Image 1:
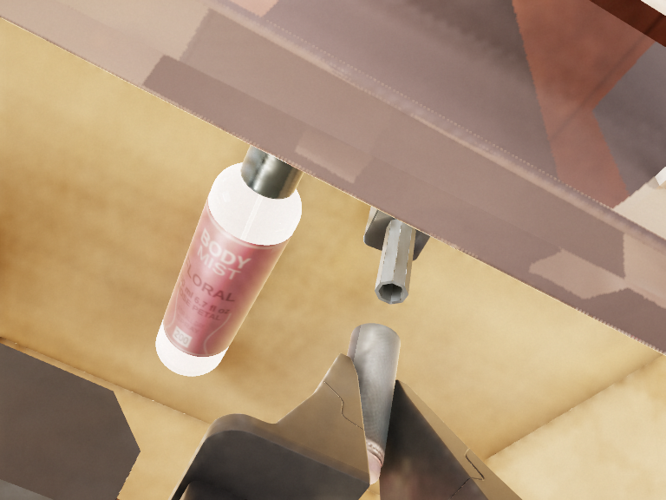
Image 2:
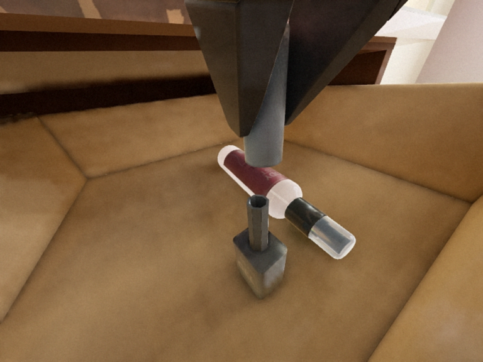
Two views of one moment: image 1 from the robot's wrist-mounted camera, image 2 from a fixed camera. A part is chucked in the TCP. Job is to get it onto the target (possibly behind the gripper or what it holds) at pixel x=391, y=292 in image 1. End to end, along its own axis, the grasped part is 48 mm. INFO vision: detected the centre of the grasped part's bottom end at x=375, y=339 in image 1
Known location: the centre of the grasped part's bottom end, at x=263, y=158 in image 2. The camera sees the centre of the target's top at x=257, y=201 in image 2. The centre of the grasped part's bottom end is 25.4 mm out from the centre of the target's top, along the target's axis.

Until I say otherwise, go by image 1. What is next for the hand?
Shift the part 2.8 mm to the right and 1.7 mm away from the viewer. Then push it straight on.
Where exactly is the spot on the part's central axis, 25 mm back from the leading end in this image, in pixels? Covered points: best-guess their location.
x=364, y=403
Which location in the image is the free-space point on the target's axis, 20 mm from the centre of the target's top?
x=385, y=332
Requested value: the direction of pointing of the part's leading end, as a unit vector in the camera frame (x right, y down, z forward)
[0.20, -0.65, 0.73]
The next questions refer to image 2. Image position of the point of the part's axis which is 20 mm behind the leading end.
x=262, y=112
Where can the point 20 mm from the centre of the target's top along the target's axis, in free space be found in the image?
x=257, y=170
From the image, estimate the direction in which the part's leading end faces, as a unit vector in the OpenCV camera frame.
[0.09, 0.83, 0.55]
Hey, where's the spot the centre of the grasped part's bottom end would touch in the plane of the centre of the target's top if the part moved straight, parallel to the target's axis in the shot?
x=263, y=199
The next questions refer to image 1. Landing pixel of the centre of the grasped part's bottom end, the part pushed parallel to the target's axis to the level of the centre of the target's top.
x=384, y=288
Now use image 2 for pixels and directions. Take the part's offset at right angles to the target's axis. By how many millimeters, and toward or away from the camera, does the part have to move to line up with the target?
1.5 mm toward the camera.
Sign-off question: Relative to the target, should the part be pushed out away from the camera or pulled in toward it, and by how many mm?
In toward the camera, 1.5 mm
